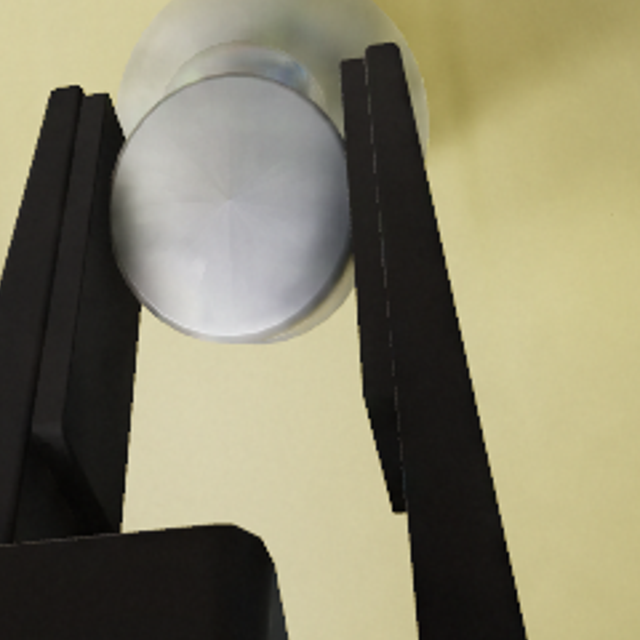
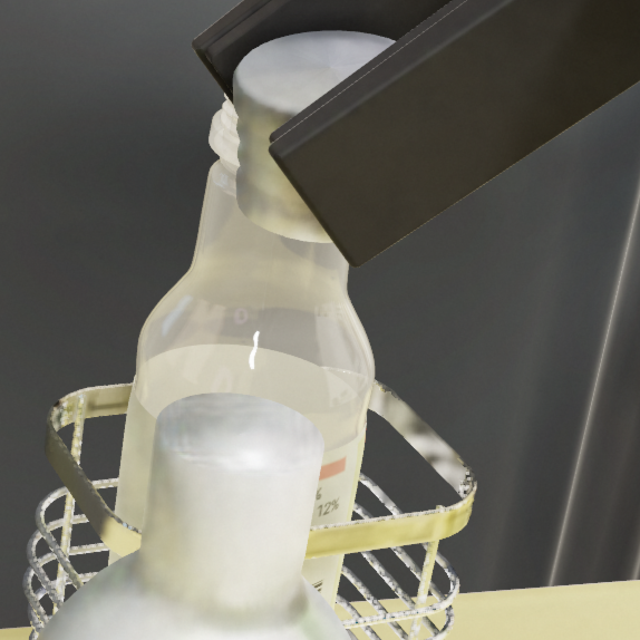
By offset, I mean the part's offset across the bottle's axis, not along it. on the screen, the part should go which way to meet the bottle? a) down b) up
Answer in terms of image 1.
b

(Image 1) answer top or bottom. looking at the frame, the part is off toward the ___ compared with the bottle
bottom

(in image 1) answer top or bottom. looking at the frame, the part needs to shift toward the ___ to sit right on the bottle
top

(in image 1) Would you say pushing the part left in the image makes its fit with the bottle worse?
No

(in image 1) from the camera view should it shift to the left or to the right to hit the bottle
to the left

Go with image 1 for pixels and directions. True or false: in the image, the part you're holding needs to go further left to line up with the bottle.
True

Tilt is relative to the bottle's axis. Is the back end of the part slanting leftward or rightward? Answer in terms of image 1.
It slants leftward.

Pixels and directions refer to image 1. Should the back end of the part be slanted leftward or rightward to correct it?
It should be slanted rightward.

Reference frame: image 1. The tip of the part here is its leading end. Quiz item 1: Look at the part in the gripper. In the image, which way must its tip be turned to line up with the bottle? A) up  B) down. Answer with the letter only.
A

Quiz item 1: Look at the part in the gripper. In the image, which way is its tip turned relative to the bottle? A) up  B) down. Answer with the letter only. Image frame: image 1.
B

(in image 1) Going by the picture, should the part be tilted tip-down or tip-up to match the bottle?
tip-up
